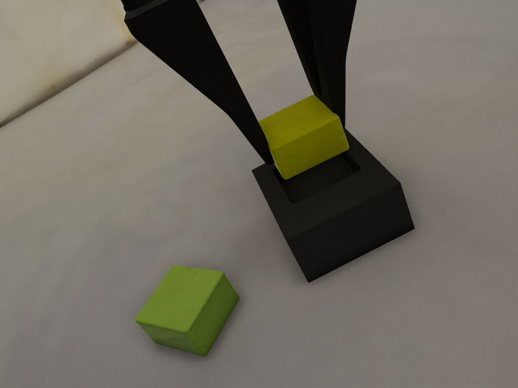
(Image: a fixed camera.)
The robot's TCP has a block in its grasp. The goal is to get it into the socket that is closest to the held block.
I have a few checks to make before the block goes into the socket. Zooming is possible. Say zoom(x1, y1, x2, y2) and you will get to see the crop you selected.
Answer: zoom(270, 80, 420, 230)
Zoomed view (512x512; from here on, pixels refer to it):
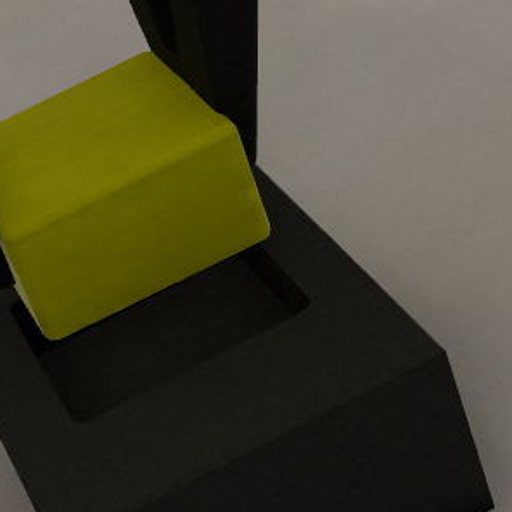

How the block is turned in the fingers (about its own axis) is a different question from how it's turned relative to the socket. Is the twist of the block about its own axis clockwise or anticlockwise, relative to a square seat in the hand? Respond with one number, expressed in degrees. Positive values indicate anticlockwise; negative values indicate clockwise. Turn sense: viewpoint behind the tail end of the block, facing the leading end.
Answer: 0

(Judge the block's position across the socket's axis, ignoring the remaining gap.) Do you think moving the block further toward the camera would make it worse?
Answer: No

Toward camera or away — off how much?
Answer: 2.2 mm away from the camera.

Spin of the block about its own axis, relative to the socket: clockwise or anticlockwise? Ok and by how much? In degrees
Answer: 0°

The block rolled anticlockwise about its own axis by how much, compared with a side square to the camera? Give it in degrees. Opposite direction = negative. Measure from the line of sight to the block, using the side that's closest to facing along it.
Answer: 8
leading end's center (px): [123, 242]
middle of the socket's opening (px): [150, 305]
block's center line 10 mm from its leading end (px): [96, 172]
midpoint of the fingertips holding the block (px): [111, 214]
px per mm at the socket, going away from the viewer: 4.6
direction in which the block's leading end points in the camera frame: [0.37, 0.76, 0.53]
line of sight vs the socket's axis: 57°
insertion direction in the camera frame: [0.39, 0.74, 0.55]
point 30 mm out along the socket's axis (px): [60, 97]
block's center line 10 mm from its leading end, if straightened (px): [94, 173]
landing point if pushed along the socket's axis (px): [147, 296]
